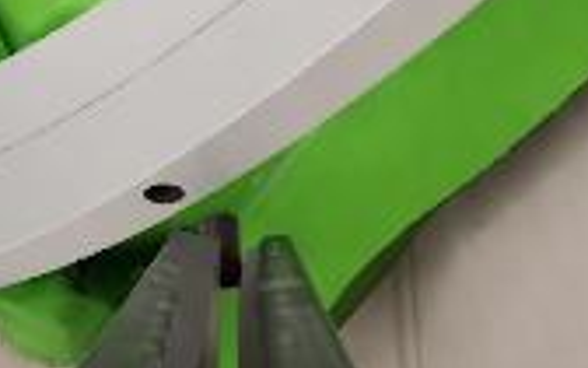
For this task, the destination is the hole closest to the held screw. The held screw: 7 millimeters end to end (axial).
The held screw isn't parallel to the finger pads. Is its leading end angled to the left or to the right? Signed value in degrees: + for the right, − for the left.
-3
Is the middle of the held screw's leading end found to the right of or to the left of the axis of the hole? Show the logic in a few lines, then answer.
Leading end at (220, 223), hole at (164, 193)
Gap along the axis ≈ 1.8 mm
Pushed straight in, it lands at (220, 208)
Its miss has a component of 56.1 px to the right
Scale that way ≈ 9.3 px/mm
Offset = 56.1 / 9.3 = 6.0 mm
Answer: right
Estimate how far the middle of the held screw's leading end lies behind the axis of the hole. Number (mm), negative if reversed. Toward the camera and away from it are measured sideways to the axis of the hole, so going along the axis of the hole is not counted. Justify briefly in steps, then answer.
Leading end at (220, 223), hole at (164, 193)
Gap along the axis ≈ 1.8 mm
Pushed straight in, it lands at (220, 208)
Its miss has a component of 14.4 px away from the viewer
Scale that way ≈ 4.51 px/mm
Offset = 14.4 / 4.51 = 3.2 mm
Answer: 3.2
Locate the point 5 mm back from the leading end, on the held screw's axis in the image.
(221, 263)
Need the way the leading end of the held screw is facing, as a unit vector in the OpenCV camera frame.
[-0.02, -0.75, 0.67]
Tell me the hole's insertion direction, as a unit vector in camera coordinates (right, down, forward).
[-0.01, -0.81, 0.59]
